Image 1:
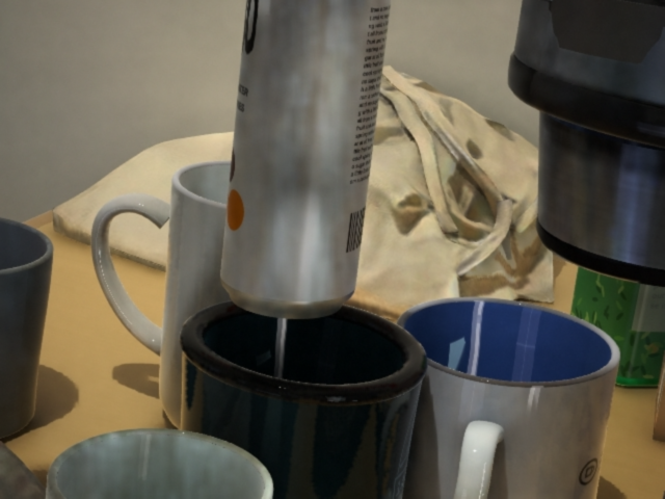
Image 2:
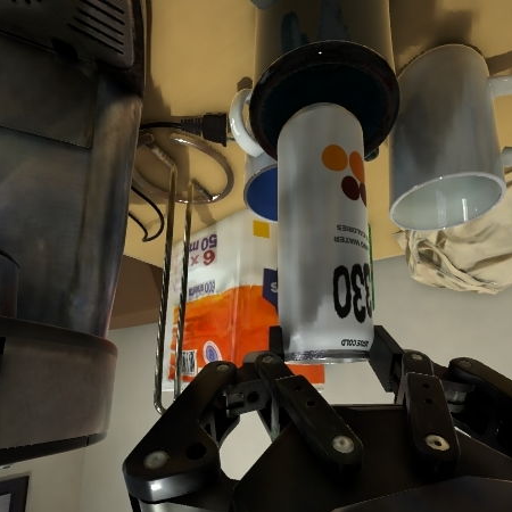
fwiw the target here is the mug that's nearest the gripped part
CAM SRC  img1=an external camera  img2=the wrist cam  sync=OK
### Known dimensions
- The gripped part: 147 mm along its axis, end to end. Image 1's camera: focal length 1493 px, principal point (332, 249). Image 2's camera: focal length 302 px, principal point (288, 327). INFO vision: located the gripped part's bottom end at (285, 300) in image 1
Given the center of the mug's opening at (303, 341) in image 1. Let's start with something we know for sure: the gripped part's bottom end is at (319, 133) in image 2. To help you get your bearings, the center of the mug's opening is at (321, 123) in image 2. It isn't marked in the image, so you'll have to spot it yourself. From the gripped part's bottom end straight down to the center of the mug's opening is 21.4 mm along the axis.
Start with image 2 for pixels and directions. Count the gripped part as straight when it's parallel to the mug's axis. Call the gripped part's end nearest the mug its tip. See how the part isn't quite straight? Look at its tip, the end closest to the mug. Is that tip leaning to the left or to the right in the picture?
Left
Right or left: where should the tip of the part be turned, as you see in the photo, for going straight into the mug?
right
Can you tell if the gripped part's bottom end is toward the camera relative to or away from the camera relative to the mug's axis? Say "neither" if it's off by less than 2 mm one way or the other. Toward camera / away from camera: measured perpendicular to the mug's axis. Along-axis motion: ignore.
toward
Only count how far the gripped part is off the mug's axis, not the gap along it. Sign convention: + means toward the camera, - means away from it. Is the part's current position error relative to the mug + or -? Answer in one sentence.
The error is +.
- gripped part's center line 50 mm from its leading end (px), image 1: (296, 180)
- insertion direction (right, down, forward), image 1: [-0.12, 0.94, 0.31]
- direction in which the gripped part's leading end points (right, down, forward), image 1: [-0.09, 0.95, 0.29]
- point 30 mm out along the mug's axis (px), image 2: (322, 161)
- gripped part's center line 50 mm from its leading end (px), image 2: (322, 203)
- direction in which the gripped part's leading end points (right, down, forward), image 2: [-0.03, -0.98, 0.18]
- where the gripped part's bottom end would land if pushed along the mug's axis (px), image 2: (318, 105)
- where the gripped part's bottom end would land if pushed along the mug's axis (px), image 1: (280, 349)
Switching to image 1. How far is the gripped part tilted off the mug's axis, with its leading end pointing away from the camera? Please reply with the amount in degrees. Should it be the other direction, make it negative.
-1
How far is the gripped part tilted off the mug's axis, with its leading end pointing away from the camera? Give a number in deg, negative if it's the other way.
-1
